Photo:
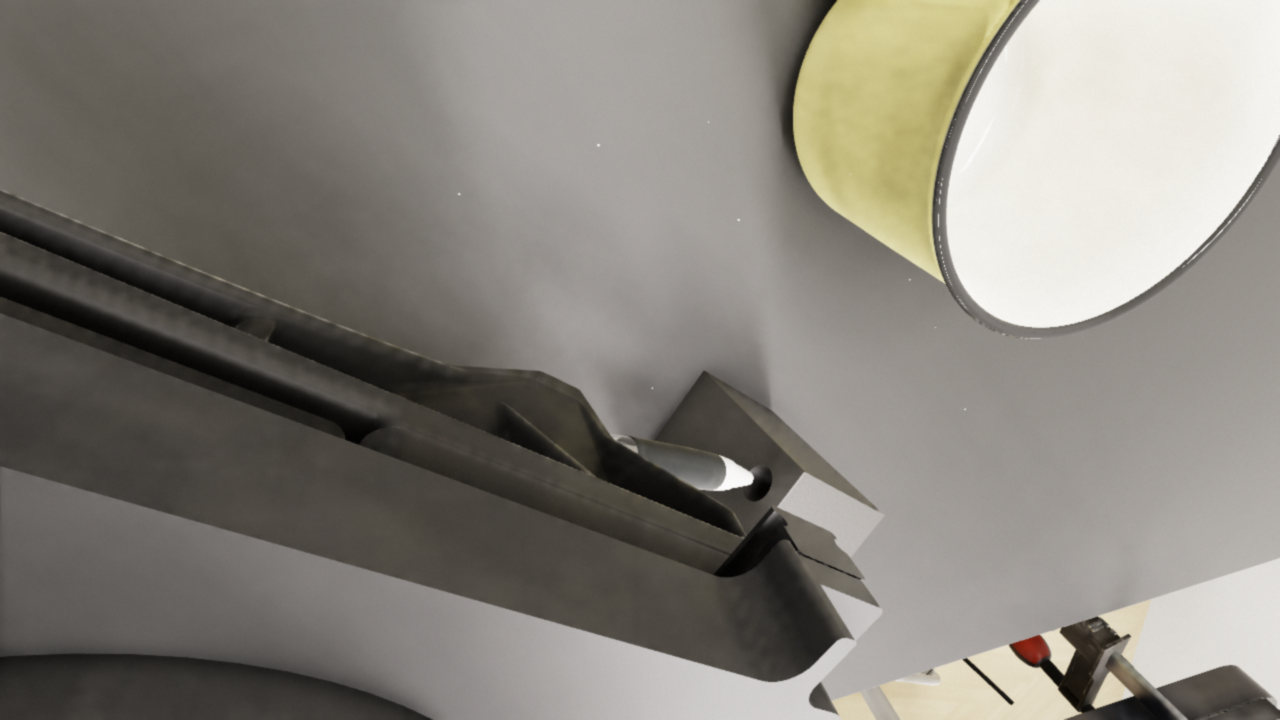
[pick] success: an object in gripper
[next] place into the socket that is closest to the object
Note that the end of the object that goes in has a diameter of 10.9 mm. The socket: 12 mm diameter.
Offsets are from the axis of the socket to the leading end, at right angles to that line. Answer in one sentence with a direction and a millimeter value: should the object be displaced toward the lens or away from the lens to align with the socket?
It should be displaced 3 mm away from the lens.
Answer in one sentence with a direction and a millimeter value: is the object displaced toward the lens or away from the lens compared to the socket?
It is displaced 3 mm toward the lens.
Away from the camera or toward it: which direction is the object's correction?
Away from the camera.
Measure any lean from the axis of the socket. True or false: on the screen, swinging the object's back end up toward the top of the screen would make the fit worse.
False
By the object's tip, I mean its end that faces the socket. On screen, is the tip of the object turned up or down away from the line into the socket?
up
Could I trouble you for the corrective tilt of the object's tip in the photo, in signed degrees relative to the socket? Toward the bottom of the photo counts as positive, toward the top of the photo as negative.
+9.5°
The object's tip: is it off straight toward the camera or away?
Away, by 14.2°.
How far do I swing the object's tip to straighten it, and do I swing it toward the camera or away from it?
14.2°, toward the camera
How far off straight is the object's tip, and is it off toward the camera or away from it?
14.2°, away from the camera
